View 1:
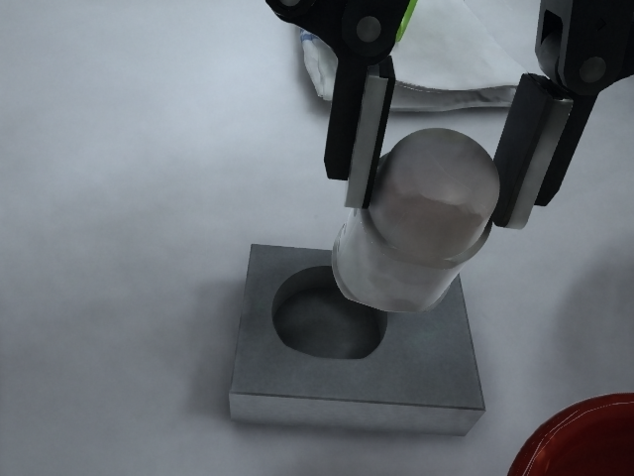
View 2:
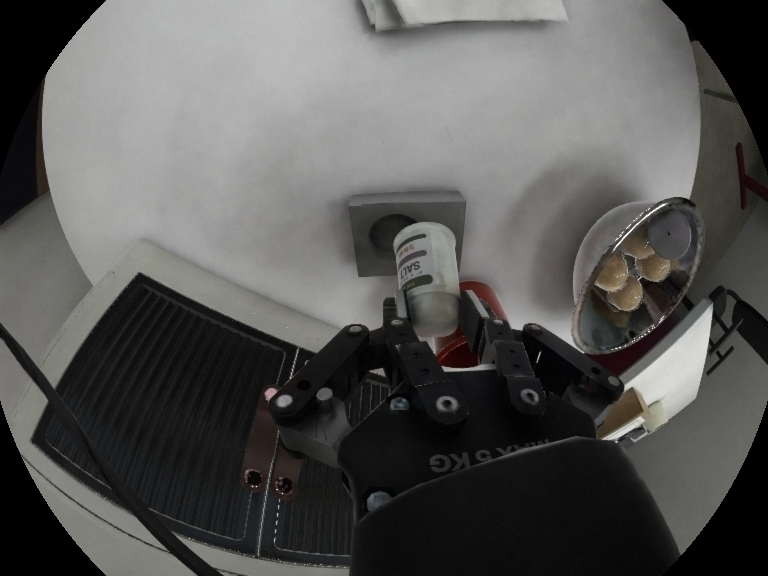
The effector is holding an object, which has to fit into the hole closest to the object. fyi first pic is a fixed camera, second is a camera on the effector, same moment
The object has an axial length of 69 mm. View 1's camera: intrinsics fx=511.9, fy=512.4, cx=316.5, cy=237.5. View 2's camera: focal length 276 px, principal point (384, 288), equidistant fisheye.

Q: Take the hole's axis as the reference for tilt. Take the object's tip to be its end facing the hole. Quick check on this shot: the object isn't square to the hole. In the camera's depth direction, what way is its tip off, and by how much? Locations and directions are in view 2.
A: Toward the camera, 20.1°
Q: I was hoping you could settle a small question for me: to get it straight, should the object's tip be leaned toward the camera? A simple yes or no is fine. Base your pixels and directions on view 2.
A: No
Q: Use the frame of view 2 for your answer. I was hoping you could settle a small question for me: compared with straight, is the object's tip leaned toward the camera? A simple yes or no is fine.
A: Yes
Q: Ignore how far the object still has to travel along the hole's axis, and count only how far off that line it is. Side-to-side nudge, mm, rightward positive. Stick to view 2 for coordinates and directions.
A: -21.0 mm
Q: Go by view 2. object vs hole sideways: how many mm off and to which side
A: 21.0 mm, right
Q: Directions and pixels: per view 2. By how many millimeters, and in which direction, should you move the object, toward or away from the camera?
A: 6.3 mm away from the camera
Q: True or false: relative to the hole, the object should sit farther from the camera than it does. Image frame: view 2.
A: True
